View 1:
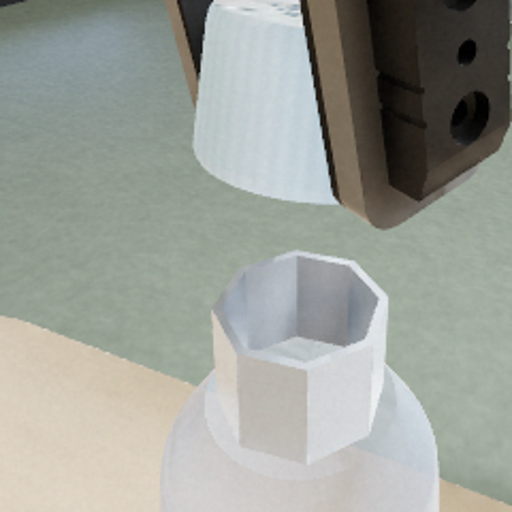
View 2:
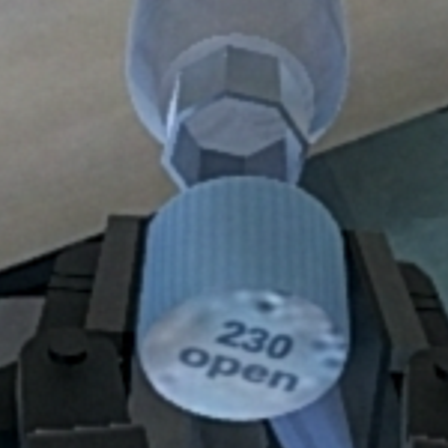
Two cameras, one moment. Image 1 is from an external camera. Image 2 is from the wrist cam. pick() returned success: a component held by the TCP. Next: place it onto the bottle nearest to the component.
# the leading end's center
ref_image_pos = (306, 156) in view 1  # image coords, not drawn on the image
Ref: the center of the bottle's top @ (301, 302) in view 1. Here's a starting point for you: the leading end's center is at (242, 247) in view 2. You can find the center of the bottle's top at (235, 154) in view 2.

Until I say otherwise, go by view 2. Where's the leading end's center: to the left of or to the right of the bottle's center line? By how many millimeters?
Right, 1.6 mm
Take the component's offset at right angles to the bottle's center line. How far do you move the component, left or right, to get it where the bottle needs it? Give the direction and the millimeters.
1.6 mm left
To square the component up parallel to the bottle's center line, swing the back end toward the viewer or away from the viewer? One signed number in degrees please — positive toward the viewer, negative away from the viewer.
8
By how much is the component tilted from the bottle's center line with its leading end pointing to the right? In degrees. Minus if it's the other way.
-1
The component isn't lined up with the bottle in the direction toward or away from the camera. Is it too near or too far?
Too far
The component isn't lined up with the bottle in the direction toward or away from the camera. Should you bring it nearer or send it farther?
Nearer
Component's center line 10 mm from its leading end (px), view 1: (313, 93)
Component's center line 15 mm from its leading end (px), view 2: (243, 318)
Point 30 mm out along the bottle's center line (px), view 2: (233, 255)
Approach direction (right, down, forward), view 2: [-0.01, -0.41, 0.91]
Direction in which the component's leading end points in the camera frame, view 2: [-0.02, -0.54, 0.84]
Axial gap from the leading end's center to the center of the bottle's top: 25.1 mm
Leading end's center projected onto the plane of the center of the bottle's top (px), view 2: (243, 164)
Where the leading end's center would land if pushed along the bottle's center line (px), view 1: (305, 291)
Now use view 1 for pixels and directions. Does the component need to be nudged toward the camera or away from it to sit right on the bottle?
Toward it
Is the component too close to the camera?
No.
